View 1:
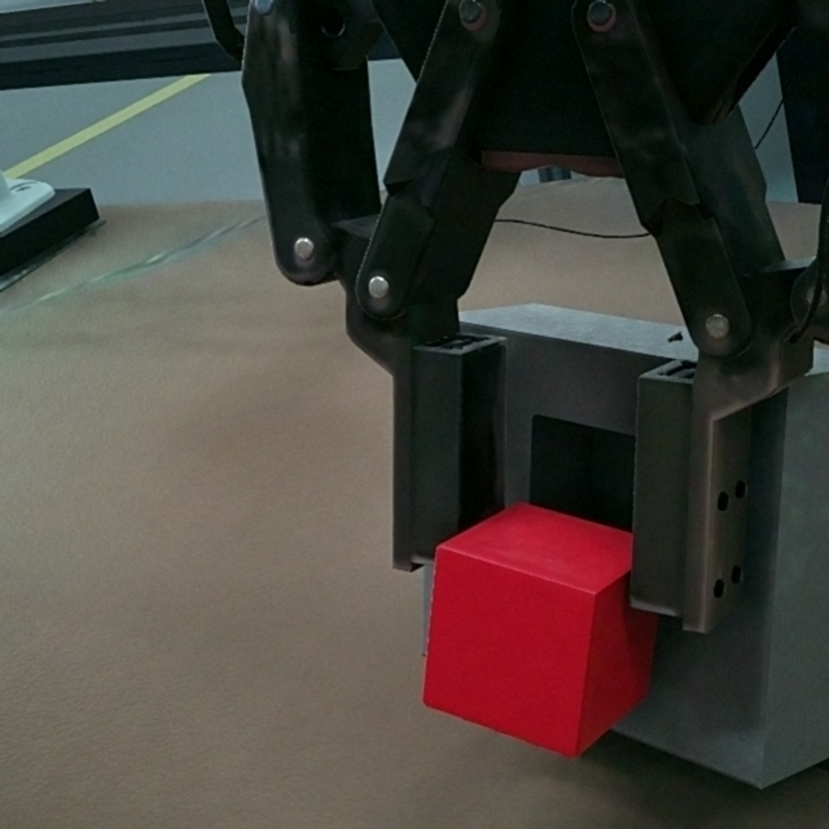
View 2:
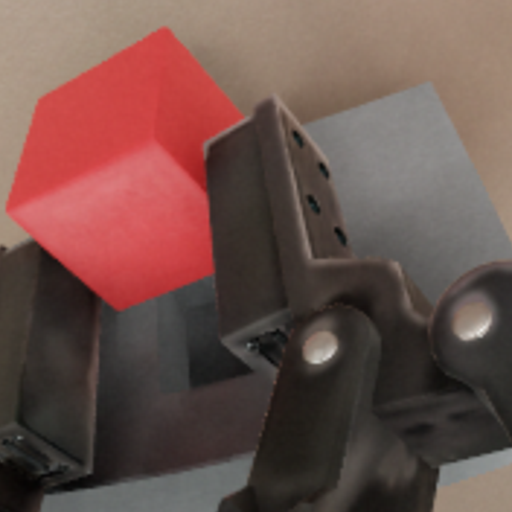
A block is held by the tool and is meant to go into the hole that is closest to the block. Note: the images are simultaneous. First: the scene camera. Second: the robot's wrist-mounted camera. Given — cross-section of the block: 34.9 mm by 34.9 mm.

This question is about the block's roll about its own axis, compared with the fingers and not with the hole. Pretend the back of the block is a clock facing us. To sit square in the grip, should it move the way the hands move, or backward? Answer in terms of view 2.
It should move backward, 6°.
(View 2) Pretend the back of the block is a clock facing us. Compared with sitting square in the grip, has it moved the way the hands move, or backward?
It has moved the way the hands move, 6°.
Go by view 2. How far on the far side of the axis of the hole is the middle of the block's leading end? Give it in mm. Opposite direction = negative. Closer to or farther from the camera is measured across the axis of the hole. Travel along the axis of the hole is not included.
16.4
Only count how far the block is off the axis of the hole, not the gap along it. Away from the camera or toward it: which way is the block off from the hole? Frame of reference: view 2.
away
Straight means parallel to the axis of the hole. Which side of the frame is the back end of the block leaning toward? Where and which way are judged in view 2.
Left
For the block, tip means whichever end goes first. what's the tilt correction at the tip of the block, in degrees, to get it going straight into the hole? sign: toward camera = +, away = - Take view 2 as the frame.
-6°
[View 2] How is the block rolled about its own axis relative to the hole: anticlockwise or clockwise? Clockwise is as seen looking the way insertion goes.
clockwise
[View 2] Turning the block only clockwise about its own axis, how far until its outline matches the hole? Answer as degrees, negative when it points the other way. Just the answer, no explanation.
-6
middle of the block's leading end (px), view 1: (583, 597)
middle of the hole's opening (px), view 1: (593, 512)
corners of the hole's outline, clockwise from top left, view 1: (532, 413), (666, 442), (657, 618), (526, 576)
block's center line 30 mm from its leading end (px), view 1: (516, 644)
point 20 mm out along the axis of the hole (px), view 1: (528, 528)
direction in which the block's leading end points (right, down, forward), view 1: [0.52, -0.21, 0.83]
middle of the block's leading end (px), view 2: (192, 222)
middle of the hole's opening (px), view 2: (244, 297)
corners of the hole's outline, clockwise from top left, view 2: (153, 255), (317, 206), (353, 344), (160, 395)
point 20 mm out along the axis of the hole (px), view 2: (215, 235)
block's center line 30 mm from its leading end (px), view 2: (102, 131)
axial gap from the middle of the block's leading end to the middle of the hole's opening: 9.9 mm
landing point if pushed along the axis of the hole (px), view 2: (206, 252)
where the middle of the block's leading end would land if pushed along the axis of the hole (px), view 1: (614, 588)
